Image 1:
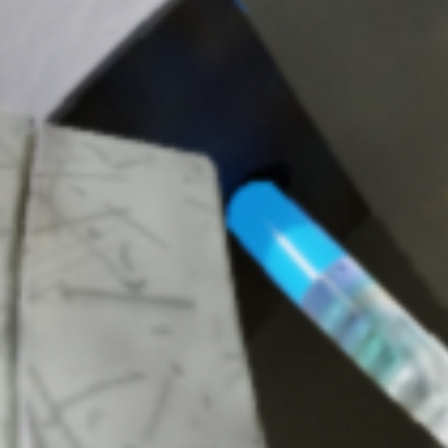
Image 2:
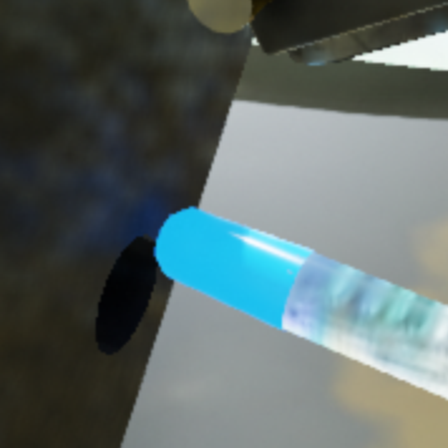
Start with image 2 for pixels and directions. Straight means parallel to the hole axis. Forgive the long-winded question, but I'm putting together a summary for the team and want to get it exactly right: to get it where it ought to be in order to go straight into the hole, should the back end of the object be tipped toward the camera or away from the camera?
Toward
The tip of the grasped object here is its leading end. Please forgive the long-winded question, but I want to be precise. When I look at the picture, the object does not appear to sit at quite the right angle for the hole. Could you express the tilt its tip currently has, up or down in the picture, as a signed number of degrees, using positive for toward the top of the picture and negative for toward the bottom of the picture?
+2.9°
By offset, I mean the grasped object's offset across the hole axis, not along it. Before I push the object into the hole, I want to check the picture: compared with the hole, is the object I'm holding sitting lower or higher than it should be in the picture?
higher
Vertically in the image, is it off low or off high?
High
